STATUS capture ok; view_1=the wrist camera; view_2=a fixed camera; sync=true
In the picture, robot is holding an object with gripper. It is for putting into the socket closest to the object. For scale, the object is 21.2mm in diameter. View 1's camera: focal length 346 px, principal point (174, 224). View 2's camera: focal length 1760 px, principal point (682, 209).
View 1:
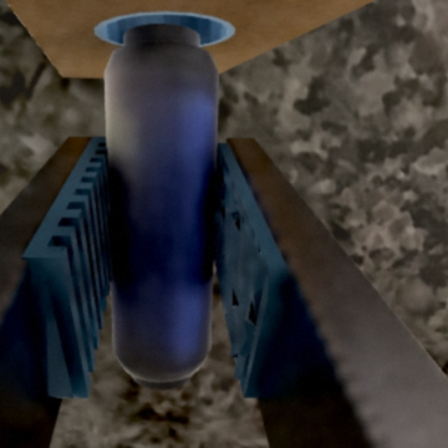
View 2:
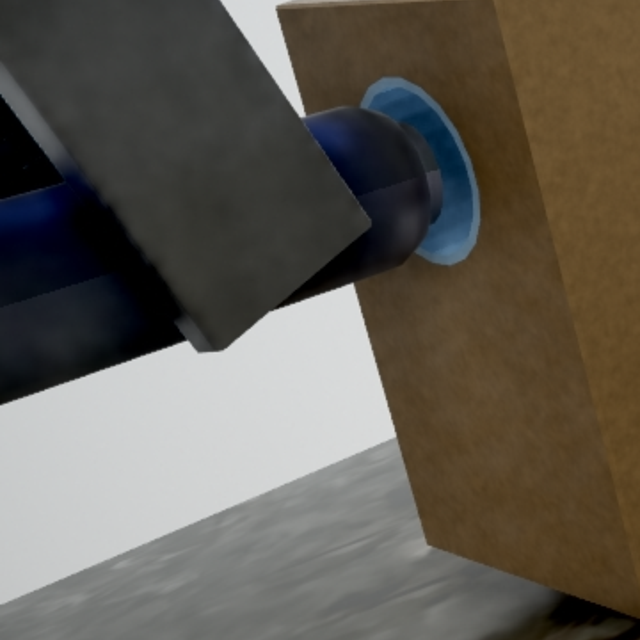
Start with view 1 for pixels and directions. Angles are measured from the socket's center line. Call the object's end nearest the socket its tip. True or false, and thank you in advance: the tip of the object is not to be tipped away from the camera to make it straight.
True
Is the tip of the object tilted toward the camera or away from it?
away
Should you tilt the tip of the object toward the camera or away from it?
toward
